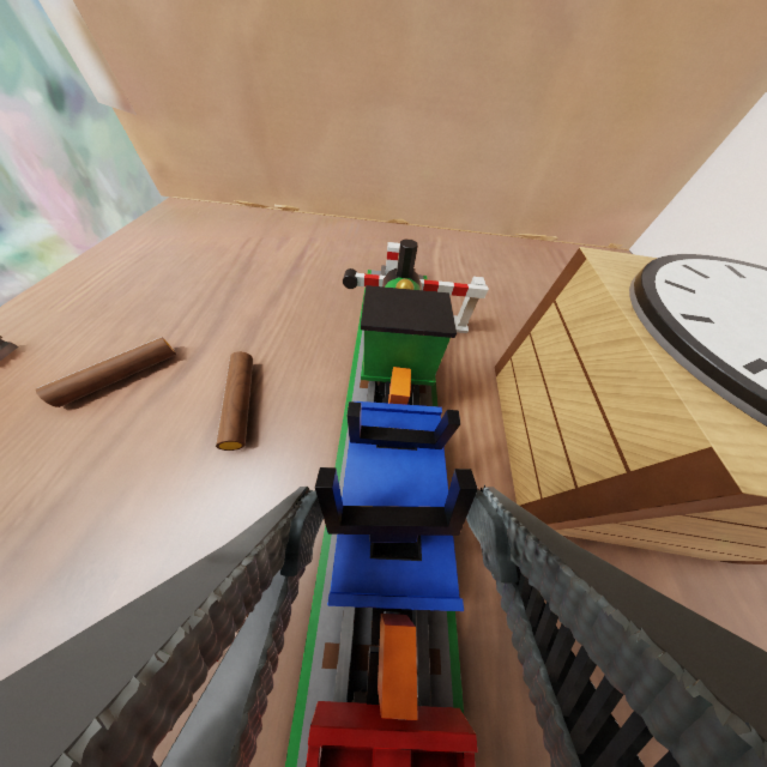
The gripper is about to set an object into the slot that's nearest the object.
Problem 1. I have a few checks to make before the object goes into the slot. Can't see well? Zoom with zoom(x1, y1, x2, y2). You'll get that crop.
zoom(310, 440, 490, 620)
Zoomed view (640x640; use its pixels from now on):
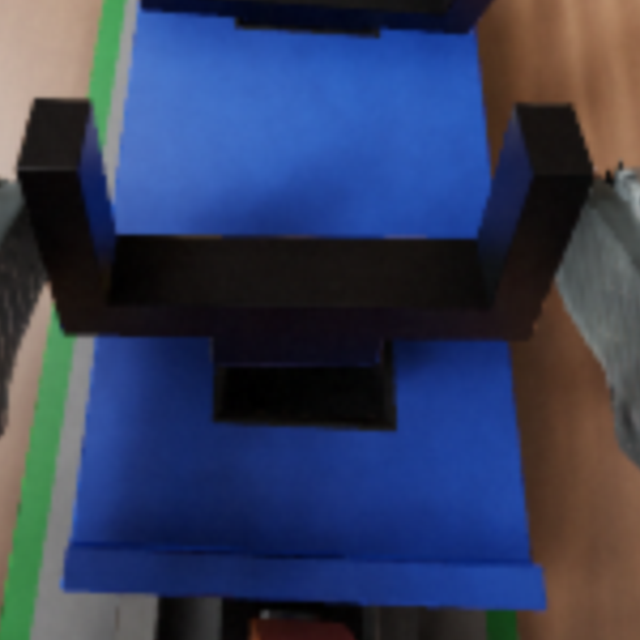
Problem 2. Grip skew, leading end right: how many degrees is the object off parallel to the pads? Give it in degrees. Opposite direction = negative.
0
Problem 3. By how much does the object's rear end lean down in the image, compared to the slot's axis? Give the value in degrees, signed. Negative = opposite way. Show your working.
Leading end at [293, 337]
30 mm back along its center line: [300, 207]
If it were straight, that would be at [325, 317]
The difference has a component of 112.1 px up in the image
At about 11.17 px/mm, that's 112.1 / 11.17 = 10.0 mm
Its rear end leans asin(10.0 / 30) = 19° that way, so its leading end points down in the image
Answer: -19
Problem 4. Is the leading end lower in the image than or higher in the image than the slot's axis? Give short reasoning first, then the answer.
Leading end at [293, 337], slot at [305, 371]
Gap along the axis ≈ 10.0 mm
Pushed straight in, it lands at [285, 342]
Its miss has a component of 29.8 px up in the image
Scale that way ≈ 8.91 px/mm
Offset = 29.8 / 8.91 = 3.3 mm
Answer: higher
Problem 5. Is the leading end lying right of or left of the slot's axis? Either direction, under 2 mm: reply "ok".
left
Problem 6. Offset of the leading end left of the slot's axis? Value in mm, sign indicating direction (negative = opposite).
2.5
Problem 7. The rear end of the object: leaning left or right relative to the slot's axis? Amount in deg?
4° left
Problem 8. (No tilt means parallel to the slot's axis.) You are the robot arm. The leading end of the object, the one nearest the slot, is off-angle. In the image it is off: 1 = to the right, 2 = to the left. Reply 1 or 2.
1
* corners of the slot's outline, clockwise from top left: [225, 324], [385, 332], [388, 421], [220, 413]
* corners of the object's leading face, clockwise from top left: [217, 305], [368, 307], [373, 371], [214, 369]
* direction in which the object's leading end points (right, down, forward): [0.00, 0.81, 0.58]
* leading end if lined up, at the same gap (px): [314, 369]
